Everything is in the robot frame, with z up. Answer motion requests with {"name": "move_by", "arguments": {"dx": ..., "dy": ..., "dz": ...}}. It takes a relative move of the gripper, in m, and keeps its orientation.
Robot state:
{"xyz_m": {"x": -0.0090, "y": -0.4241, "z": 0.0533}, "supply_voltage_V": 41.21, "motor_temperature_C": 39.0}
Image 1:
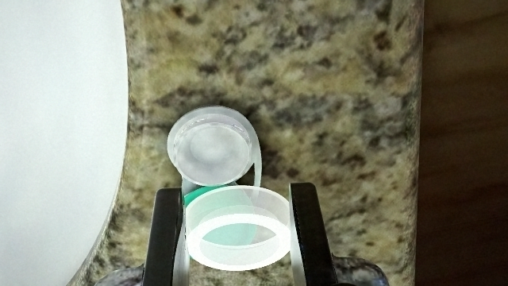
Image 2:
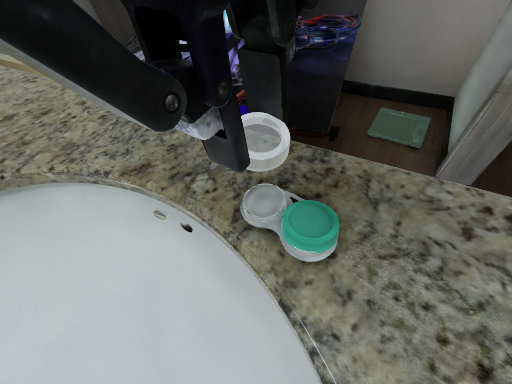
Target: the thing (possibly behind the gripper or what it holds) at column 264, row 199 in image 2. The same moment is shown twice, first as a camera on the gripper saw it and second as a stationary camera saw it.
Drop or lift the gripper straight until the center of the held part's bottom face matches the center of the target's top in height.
{"name": "move_by", "arguments": {"dx": 0.0000, "dy": 0.0000, "dz": -0.0369}}
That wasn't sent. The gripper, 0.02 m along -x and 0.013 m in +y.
{"name": "move_by", "arguments": {"dx": -0.0200, "dy": 0.0130, "dz": 0.0000}}
